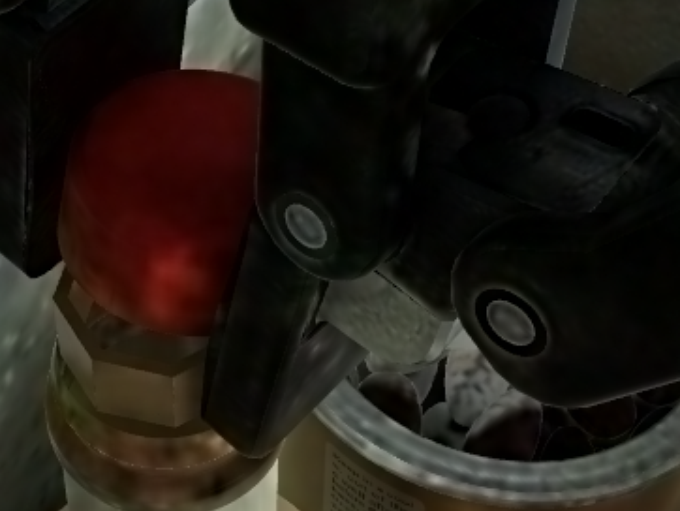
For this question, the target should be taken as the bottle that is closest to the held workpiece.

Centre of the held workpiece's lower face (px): [188, 239]
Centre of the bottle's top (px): [158, 286]
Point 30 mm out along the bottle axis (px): [147, 87]
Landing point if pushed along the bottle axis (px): [189, 250]
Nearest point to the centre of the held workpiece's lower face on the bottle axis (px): [157, 275]
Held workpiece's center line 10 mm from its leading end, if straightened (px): [186, 177]

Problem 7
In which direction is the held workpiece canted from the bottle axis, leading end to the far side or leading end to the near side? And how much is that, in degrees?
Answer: Near side, 1°

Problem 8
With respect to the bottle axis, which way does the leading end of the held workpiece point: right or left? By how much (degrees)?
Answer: Left, 6°

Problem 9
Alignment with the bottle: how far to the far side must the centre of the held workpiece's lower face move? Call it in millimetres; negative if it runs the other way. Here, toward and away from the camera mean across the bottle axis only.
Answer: -4

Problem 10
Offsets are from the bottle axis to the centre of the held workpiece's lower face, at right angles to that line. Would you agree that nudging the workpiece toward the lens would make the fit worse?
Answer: No
